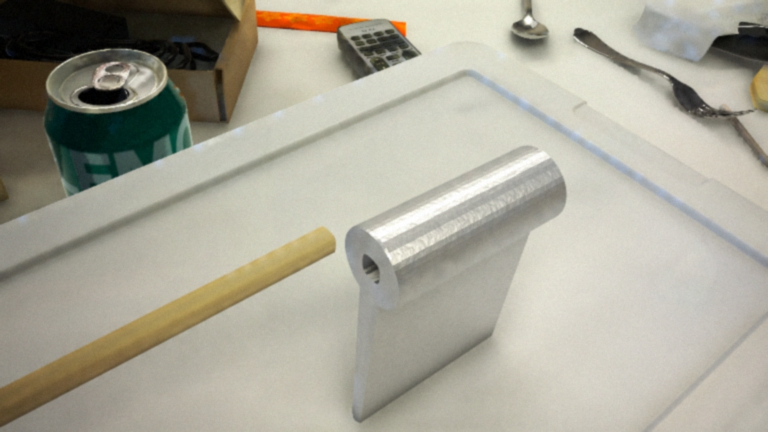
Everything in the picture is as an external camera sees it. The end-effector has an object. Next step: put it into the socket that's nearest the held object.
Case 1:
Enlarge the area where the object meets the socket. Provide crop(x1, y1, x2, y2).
crop(200, 100, 440, 340)
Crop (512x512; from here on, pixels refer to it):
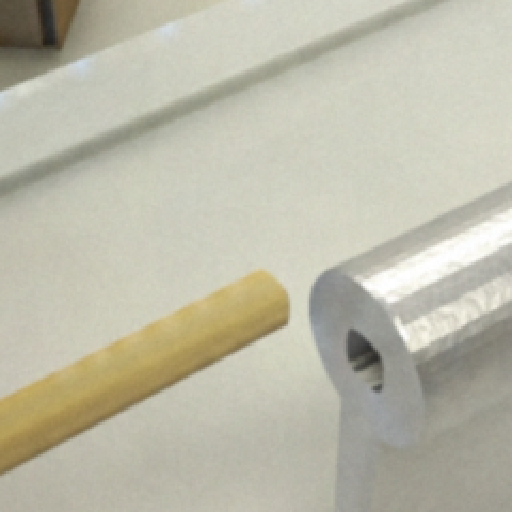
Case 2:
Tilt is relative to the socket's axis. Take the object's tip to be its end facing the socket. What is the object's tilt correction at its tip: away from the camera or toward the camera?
The tip needs 2° toward the camera.
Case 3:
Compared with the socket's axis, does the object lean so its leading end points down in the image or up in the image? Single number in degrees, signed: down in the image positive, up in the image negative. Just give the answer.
-1
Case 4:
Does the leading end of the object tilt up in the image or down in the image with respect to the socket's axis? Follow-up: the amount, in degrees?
up, 1°
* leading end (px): (275, 296)
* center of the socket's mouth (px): (364, 360)
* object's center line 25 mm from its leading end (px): (42, 415)
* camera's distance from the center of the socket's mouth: 14.6 cm
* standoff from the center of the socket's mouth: 6 mm
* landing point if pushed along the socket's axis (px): (327, 271)
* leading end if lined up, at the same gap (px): (313, 387)
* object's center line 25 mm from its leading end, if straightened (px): (36, 411)
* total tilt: 3°
